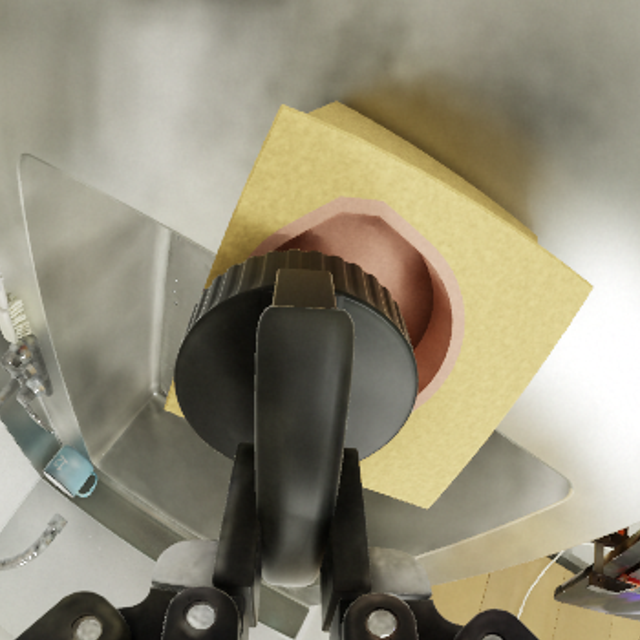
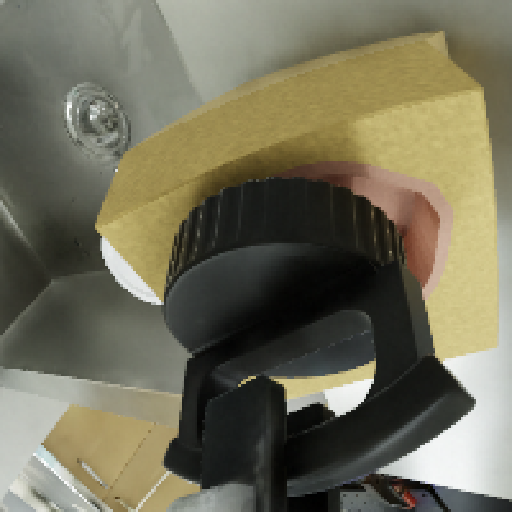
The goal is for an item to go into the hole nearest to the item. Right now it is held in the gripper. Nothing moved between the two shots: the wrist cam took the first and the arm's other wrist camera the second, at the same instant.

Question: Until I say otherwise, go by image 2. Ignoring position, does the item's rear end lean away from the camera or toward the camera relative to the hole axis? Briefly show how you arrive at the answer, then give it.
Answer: Leading end at (288, 265)
50 mm back along its center line: (285, 424)
If it were straight, that would be at (303, 410)
The difference has a component of 14.3 px away from the camera
At about 2.09 px/mm, that's 14.3 / 2.09 = 6.8 mm
Its rear end leans asin(6.8 / 50) = 8° that way, so its leading end points toward the camera
So: Away
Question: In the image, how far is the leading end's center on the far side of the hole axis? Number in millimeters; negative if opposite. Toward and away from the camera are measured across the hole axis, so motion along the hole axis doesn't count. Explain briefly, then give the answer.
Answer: Image 2: leading end at (288, 265), hole at (330, 268)
Image 1: leading end at (296, 352), hole at (346, 333)
Let g be the gap along the axis, d the offset away from image 2's camera, and s the offset to the right in image 2
s ≈ -12.5 mm
In image 2 it looks -3.3 mm out along the axis: 0.68 g + 0.73 d + 0.05 s = -3.3
In image 1 it looks -16.0 mm across the axis (right is positive): 0.72 d + 0.7 s = -16.0
Solving: g = 6.9 mm, d = -10.1 mm
So: -10.1
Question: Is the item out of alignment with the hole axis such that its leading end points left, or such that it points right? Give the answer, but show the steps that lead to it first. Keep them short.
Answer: Leading end at (288, 265)
50 mm back along its center line: (285, 424)
If it were straight, that would be at (303, 410)
The difference has a component of 21.4 px left
At about 4.18 px/mm, that's 21.4 / 4.18 = 5.1 mm
Its rear end leans asin(5.1 / 50) = 6° that way, so its leading end points right
So: Right
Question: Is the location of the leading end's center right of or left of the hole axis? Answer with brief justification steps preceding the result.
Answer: Leading end at (288, 265), hole at (330, 268)
Gap along the axis ≈ 6.9 mm
Pushed straight in, it lands at (287, 250)
Its miss has a component of 40.1 px left
Scale that way ≈ 3.19 px/mm
Offset = 40.1 / 3.19 = 12.6 mm
So: Left
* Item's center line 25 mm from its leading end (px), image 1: (295, 406)
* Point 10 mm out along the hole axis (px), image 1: (348, 346)
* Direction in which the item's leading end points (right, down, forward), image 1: [-0.01, -0.63, 0.77]
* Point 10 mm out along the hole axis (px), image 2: (334, 289)
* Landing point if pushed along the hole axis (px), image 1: (298, 343)
